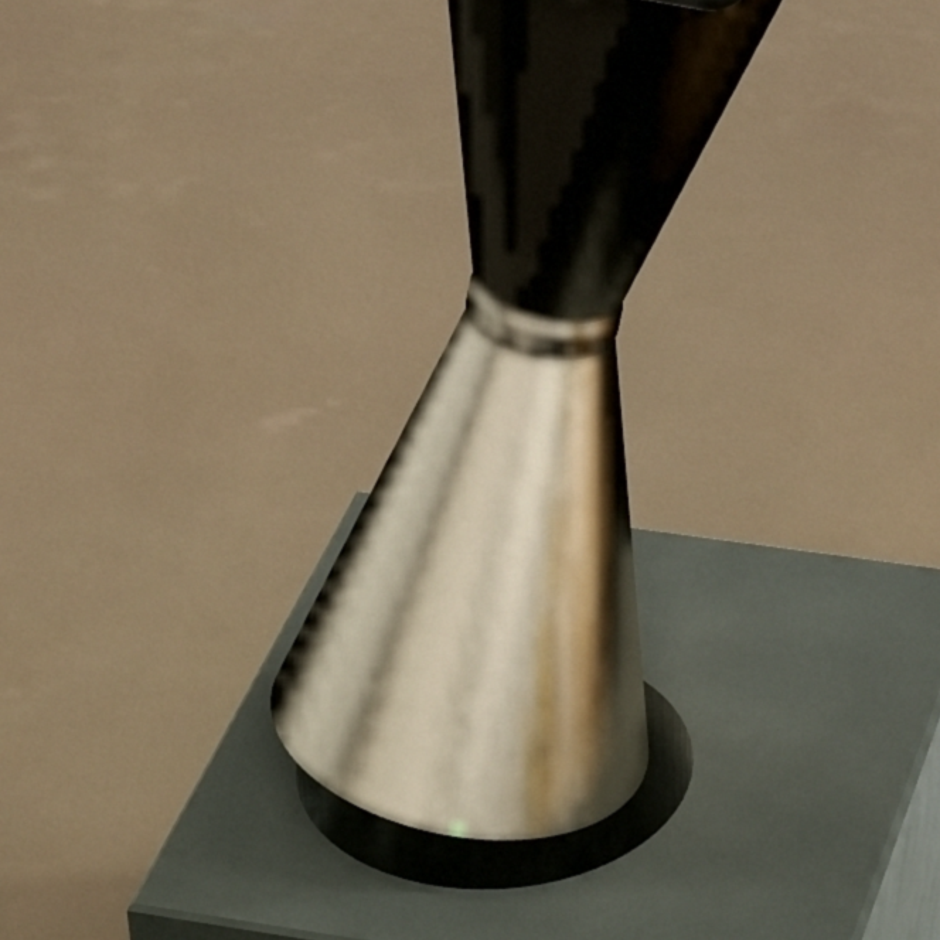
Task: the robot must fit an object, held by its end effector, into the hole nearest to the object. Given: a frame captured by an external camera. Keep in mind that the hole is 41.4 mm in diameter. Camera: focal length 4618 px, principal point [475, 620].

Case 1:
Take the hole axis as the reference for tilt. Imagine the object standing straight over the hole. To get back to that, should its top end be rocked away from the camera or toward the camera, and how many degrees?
Toward the camera, 4 degrees.

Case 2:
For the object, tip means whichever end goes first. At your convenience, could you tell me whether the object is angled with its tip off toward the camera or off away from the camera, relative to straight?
Toward

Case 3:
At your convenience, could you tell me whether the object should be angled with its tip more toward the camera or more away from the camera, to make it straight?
Away

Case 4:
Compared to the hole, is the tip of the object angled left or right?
Left.

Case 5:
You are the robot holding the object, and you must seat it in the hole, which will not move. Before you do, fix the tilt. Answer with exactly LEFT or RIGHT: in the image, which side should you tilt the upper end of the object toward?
LEFT

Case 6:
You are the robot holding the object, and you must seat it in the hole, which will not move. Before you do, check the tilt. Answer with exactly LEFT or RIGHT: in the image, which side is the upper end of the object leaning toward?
RIGHT

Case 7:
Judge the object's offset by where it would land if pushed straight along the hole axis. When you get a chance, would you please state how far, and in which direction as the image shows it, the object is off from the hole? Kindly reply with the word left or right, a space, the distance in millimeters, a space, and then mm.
left 3 mm

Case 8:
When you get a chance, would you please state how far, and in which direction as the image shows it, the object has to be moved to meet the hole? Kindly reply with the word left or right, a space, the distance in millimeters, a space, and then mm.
right 3 mm

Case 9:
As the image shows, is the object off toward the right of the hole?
No
